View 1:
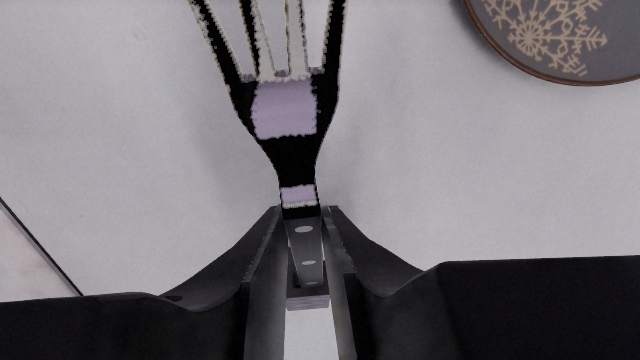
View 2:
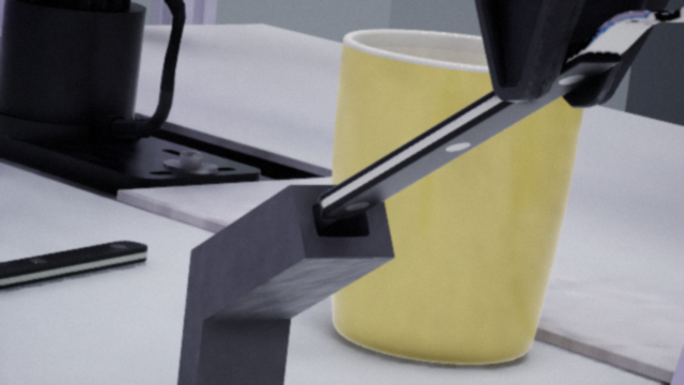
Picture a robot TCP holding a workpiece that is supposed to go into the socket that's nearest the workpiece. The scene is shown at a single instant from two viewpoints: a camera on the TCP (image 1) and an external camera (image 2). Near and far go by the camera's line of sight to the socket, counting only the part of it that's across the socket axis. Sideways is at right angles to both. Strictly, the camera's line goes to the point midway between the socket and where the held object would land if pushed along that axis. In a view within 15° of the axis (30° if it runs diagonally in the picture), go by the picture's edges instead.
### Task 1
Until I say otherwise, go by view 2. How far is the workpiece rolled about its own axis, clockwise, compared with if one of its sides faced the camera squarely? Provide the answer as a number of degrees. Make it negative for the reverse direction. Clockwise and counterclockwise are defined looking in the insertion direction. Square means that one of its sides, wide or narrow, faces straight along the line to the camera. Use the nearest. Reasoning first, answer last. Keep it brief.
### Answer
Across its leading end, its midline runs from (328, 200) to (332, 220)
Square to the camera, that would run from (325, 201) to (336, 219)
So it's rolled about 23° clockwise
Answer: 23
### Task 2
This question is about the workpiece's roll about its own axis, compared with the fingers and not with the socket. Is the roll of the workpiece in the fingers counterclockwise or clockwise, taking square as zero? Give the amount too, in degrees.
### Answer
3° counterclockwise
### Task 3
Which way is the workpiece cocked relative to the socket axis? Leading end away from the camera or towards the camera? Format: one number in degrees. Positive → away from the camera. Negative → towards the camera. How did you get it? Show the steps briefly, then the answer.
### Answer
If it were straight, the workpiece would be seen about 37° from end-on
It's seen about 38° from end-on
Its tail end leans 38 - 37 = 1° away from the camera, so its leading end points towards the camera
Answer: -1
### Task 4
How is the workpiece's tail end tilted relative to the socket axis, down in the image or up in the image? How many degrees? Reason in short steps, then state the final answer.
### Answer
Leading end at (330, 210)
50 mm back along its center line: (436, 147)
If it were straight, that would be at (433, 145)
The difference has a component of 3.1 px down in the image
At about 4.01 px/mm, that's 3.1 / 4.01 = 0.8 mm
Its tail end leans asin(0.8 / 50) = 1° that way, so its leading end points up in the image
Answer: 1° down
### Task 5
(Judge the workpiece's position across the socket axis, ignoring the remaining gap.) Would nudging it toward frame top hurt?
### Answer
Yes
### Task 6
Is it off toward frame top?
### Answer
Yes
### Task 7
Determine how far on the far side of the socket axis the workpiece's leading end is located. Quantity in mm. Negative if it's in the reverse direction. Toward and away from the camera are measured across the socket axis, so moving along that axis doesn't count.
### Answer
-1.6
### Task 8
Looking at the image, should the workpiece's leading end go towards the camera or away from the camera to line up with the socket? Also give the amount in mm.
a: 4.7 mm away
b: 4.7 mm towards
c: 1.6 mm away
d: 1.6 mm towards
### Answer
c
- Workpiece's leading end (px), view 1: (311, 282)
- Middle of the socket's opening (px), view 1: (306, 278)
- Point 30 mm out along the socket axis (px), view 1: (304, 267)
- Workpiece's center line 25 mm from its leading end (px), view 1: (310, 273)
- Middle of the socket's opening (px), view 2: (341, 220)
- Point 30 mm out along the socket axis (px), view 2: (401, 182)
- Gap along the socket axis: 0.5 mm
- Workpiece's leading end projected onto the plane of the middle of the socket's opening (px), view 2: (329, 211)
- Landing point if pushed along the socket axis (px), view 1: (311, 282)
